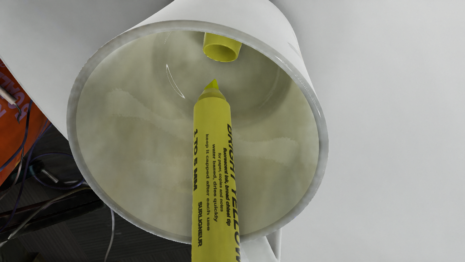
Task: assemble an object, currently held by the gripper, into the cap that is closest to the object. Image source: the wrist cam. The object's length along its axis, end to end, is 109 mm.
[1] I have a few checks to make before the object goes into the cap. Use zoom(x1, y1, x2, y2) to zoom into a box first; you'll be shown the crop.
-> zoom(160, 0, 290, 130)
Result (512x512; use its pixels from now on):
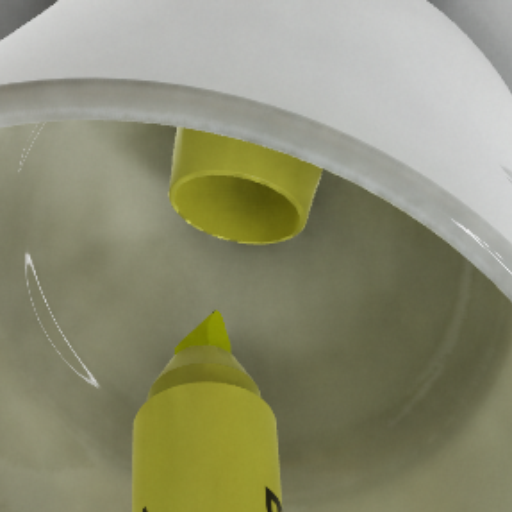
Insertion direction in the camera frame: [0.18, -0.93, 0.33]
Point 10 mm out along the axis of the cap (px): (220, 286)
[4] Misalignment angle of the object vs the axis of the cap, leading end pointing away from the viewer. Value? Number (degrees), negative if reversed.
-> 18
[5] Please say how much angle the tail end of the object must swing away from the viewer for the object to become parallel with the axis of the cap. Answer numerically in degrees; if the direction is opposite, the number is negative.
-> 18
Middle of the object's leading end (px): (205, 318)
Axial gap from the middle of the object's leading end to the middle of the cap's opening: 10.9 mm
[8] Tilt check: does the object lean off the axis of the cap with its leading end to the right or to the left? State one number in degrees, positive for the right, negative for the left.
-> -10
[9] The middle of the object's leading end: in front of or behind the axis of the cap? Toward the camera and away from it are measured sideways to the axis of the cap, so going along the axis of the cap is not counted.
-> Behind
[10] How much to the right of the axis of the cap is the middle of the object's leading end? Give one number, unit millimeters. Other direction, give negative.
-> -0.9
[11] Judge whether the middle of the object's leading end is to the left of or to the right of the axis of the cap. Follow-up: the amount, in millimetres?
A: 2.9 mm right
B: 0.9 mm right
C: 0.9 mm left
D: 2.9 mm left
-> C
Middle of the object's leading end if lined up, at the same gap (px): (218, 294)
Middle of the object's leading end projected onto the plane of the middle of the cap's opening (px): (223, 236)
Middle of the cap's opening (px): (237, 209)
